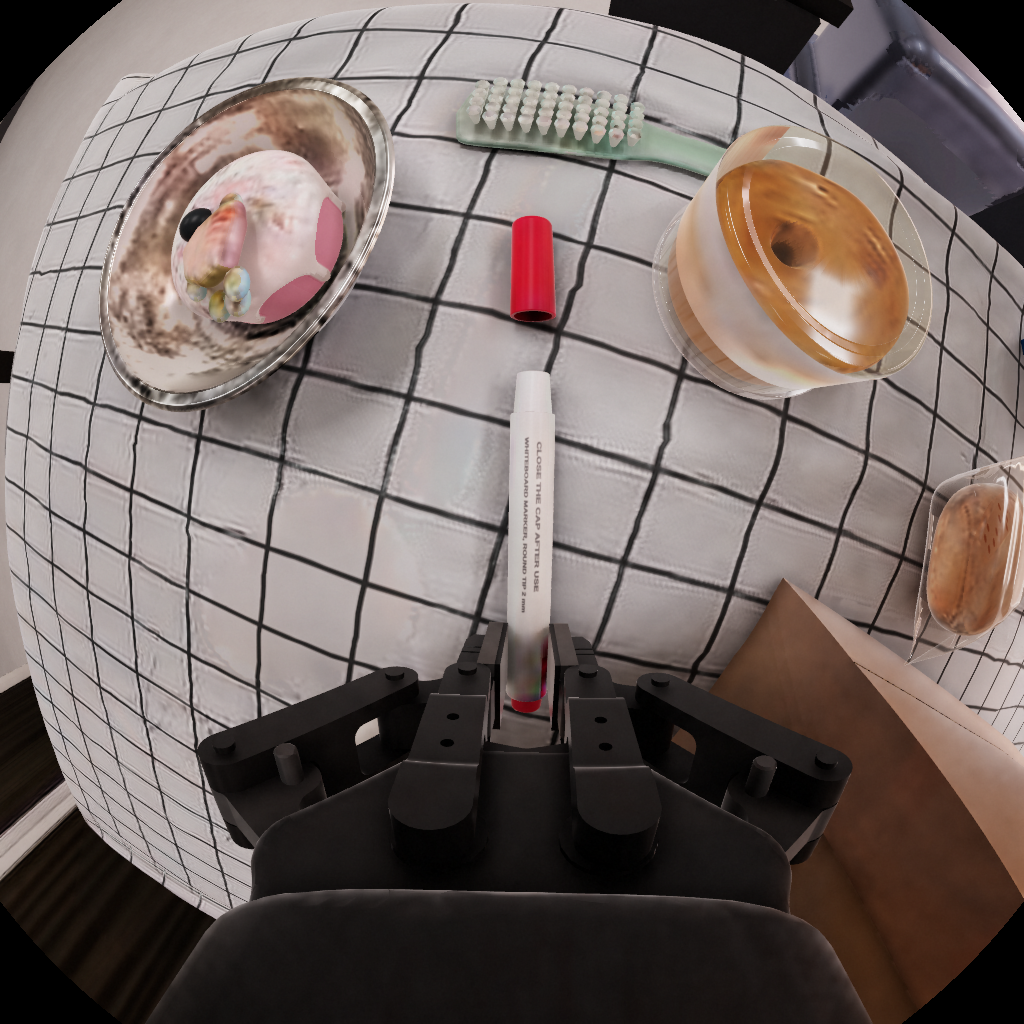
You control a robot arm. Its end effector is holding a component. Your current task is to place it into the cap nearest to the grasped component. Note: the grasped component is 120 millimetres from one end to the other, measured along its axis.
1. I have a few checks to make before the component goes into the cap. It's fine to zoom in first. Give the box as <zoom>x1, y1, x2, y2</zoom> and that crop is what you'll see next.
<zoom>370, 220, 650, 500</zoom>
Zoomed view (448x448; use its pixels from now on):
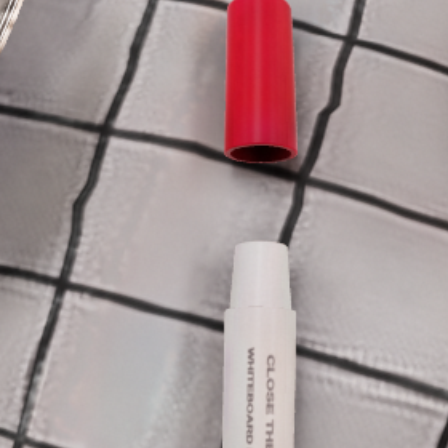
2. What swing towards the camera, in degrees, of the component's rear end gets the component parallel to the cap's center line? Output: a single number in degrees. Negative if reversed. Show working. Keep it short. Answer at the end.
If it were straight, the component would be seen about 81° from end-on
It's seen about 77° from end-on
Its rear end leans 81 - 77 = 4° closer to the camera, so its leading end points farther from the camera
Answer: -4
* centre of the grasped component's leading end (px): (261, 246)
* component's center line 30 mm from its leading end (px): (259, 387)
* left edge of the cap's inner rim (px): (229, 154)
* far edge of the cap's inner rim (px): (260, 161)
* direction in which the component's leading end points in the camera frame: [0.02, -1.00, -0.08]
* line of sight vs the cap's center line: 74 degrees
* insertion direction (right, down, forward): [0.00, -0.99, -0.16]
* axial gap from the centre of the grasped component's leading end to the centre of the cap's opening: 21.2 mm
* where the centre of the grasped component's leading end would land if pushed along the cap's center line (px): (260, 151)
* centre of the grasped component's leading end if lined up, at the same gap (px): (261, 247)
